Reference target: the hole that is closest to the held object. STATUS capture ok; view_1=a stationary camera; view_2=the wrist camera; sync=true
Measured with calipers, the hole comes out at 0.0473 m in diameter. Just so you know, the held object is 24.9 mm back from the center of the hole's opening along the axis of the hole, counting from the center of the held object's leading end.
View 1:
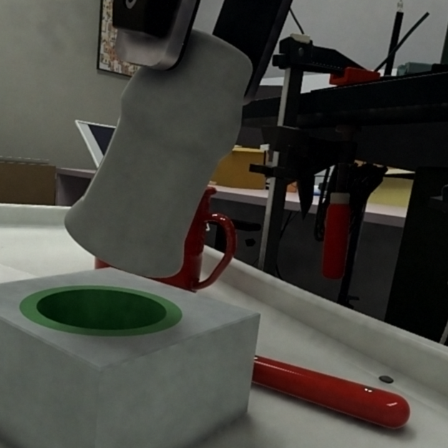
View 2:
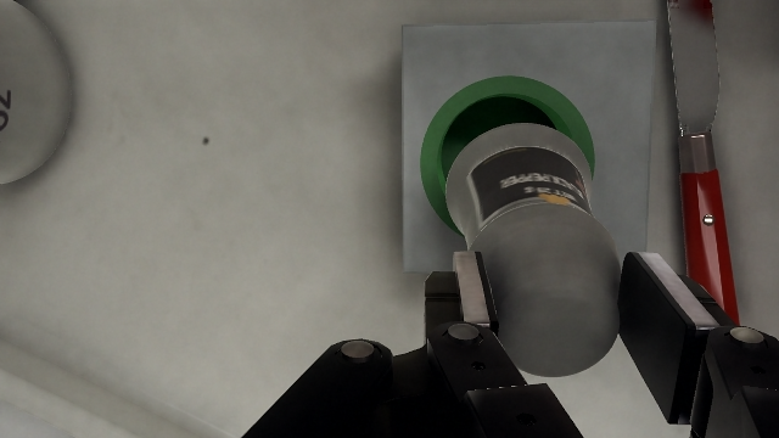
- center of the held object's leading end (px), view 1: [123, 243]
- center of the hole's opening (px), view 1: [102, 306]
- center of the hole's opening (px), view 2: [506, 163]
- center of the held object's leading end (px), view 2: [517, 188]
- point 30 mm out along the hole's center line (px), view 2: [511, 170]
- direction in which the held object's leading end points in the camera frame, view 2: [0.03, -0.50, 0.86]
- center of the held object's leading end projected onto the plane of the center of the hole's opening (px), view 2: [512, 181]
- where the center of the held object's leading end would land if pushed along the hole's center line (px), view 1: [118, 310]

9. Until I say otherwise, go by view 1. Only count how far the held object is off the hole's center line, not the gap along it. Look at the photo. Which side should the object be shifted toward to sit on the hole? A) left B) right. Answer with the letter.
A

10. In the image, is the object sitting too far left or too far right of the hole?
Right

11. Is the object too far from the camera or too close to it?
Too close to the camera, by 2.9 mm.

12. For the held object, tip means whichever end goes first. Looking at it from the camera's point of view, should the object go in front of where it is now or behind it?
behind

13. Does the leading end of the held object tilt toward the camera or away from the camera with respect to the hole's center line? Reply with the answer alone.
away

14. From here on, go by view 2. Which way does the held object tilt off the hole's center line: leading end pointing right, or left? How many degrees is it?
left, 4 degrees

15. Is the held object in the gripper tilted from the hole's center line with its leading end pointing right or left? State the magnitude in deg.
left, 4 degrees

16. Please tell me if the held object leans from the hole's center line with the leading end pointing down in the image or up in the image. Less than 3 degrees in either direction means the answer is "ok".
up

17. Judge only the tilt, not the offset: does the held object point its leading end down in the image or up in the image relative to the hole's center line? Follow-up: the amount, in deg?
up, 22 degrees
